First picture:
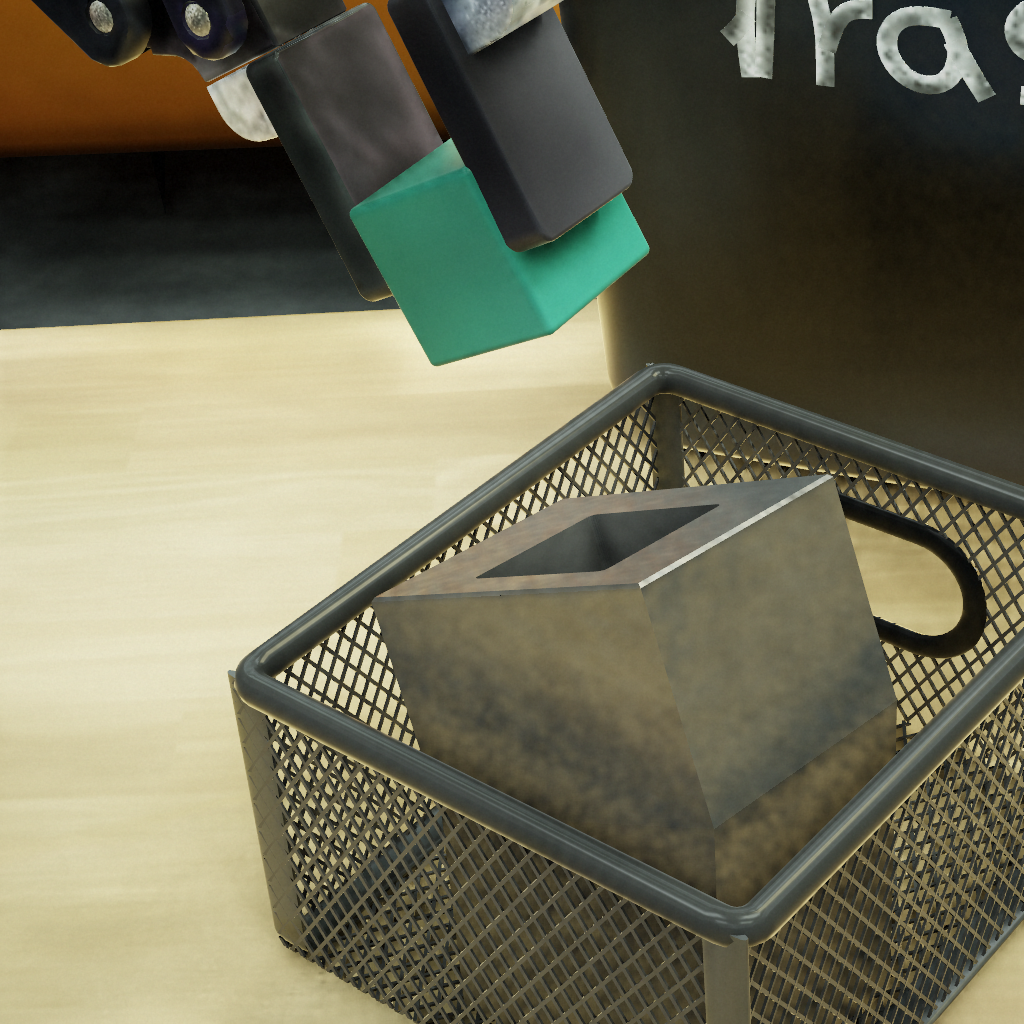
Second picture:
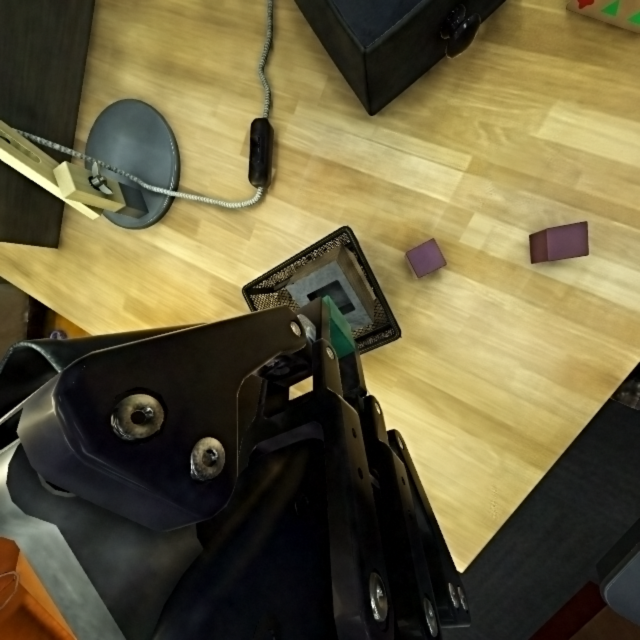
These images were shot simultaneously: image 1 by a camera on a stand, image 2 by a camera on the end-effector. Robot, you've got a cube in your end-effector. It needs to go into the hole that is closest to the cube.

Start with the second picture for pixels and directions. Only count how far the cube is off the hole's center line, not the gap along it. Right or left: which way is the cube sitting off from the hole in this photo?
left

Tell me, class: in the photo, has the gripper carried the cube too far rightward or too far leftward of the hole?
It has carried it too far leftward.

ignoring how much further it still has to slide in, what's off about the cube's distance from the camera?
it's too close

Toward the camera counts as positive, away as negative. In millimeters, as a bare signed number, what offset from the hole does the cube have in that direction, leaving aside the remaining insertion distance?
7

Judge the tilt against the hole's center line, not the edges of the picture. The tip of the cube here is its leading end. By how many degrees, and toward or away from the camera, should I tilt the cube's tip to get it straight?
5.4 degrees, toward the camera.

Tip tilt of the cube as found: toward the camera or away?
As found, the tip is tilted 5.4° away from the camera.

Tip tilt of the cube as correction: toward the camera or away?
As correction, the tip should be tilted 5.4° toward the camera.

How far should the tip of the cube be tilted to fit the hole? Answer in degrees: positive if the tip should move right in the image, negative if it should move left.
+10.9°

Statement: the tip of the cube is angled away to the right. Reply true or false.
false
